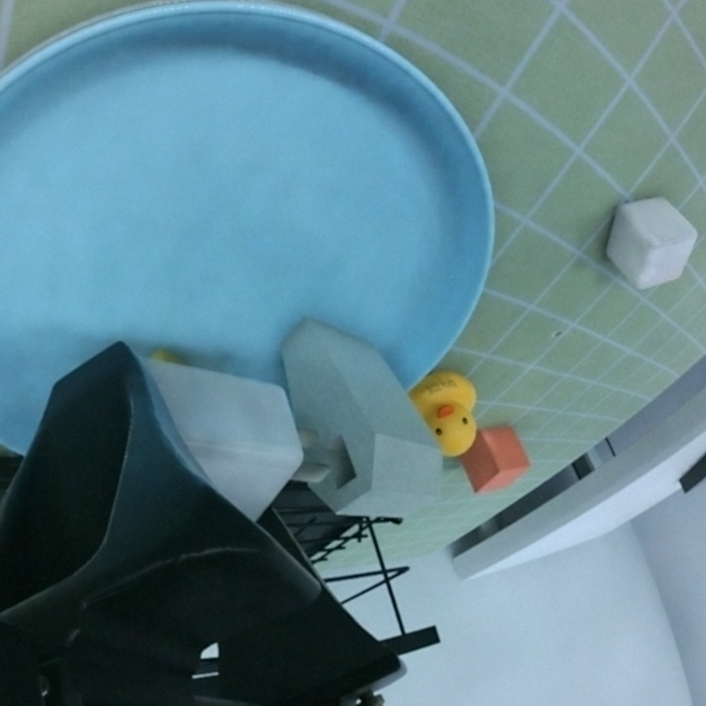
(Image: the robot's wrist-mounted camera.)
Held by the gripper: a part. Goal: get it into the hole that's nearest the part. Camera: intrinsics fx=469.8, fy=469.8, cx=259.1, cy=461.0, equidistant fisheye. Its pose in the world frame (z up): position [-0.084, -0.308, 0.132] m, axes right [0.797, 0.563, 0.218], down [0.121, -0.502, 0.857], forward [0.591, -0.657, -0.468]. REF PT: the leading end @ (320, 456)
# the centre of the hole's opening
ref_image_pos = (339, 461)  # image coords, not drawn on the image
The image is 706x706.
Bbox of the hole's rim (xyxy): [323, 433, 357, 490]
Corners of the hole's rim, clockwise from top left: (323, 447), (341, 433), (357, 476), (337, 490)
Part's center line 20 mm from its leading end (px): (259, 447)
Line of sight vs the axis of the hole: 45°
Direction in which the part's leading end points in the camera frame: [0.89, 0.13, 0.43]
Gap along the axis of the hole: 8 mm

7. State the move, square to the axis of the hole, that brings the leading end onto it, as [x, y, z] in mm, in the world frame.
[0.0, 0.2, 0.8]

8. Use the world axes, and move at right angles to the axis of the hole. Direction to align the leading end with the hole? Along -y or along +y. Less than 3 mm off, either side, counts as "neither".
neither

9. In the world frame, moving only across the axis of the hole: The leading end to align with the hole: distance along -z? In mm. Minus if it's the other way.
-1

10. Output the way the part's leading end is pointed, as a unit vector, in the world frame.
[0.98, 0.16, 0.10]

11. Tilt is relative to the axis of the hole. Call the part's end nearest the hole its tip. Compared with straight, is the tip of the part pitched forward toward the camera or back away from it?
The tip is pitched forward toward the camera.

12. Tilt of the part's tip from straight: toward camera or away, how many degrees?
Toward, 10°

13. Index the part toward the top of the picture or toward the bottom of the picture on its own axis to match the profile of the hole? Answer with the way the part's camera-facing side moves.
Down
